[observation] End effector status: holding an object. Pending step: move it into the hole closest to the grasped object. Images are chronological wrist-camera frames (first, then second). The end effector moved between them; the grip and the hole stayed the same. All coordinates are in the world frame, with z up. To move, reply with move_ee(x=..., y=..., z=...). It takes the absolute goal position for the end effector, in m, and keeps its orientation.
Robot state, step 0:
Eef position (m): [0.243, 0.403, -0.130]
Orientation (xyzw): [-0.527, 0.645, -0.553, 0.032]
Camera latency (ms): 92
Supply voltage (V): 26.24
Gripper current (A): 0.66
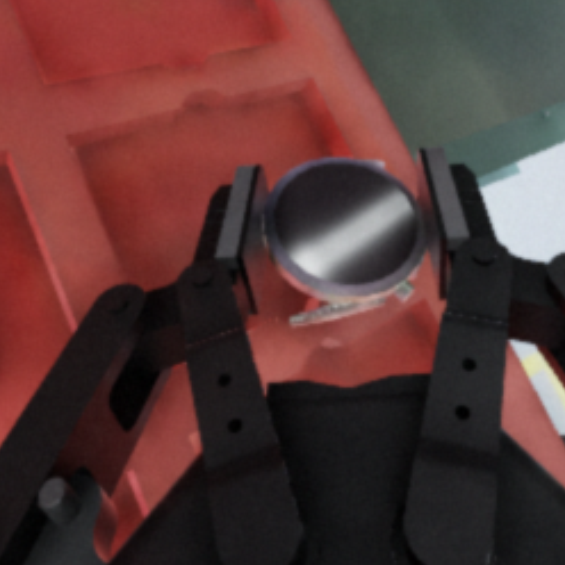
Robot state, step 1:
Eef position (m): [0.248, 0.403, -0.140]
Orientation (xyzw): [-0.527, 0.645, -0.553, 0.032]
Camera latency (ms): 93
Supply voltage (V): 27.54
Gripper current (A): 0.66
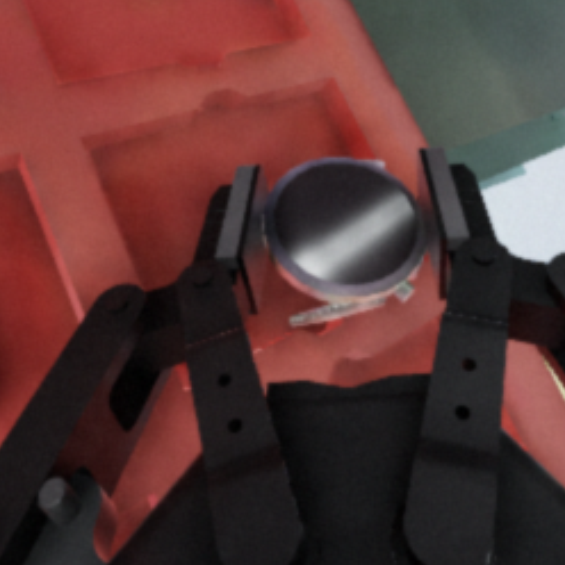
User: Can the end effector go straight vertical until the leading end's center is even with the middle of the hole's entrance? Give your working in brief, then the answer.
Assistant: Now at [0.248, 0.403, -0.140]
Move by [0.000, 0.000, -0.012]
x: 0.248 + 0.000 = 0.248
y: 0.403 + 0.000 = 0.403
z: -0.140 - 0.012 = -0.152
=> move_ee(x=0.248, y=0.403, z=-0.152)

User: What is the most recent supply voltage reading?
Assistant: 27.54 V

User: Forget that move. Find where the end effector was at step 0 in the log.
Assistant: [0.243, 0.403, -0.130]
